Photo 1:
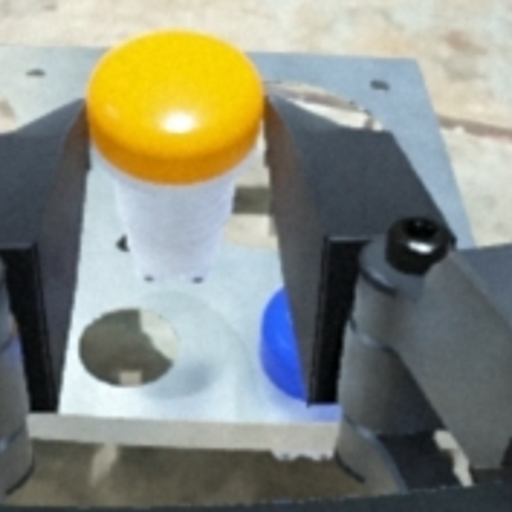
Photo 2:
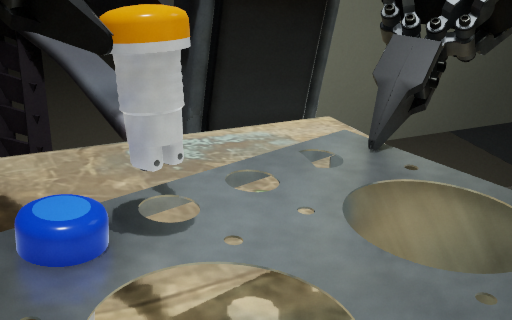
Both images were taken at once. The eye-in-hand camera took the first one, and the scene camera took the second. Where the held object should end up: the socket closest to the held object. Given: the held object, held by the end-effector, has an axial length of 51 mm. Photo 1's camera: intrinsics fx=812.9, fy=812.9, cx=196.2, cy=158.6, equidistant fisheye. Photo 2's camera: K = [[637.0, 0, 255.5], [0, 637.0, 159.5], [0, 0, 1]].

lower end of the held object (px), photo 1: x=174, y=262
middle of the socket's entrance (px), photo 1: x=127, y=346
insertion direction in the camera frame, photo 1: [-0.02, 0.77, 0.64]
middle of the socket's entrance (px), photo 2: x=169, y=208
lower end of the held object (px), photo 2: x=158, y=166
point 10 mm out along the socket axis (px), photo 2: x=170, y=182
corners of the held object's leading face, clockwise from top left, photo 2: x=130, y=168, x=164, y=158, x=185, y=164, x=151, y=174
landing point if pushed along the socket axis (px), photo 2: x=157, y=221
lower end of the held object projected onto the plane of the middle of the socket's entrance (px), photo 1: x=174, y=326
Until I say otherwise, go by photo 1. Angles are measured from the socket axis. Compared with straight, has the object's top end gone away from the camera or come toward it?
Toward
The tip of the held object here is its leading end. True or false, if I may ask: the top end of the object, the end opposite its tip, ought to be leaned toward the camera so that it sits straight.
False
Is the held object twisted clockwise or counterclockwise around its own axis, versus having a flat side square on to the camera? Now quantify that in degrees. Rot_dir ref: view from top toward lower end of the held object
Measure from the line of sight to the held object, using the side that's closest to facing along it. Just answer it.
clockwise, 2°
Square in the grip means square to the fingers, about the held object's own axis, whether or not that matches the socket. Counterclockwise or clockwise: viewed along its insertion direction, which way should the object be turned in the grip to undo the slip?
It should be turned counterclockwise in the grip.
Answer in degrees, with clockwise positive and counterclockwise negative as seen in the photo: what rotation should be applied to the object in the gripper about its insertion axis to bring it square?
-3°
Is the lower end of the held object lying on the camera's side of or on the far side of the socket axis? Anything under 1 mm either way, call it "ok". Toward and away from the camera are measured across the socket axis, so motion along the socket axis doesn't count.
far side
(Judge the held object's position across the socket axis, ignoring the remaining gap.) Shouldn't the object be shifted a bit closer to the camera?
Yes
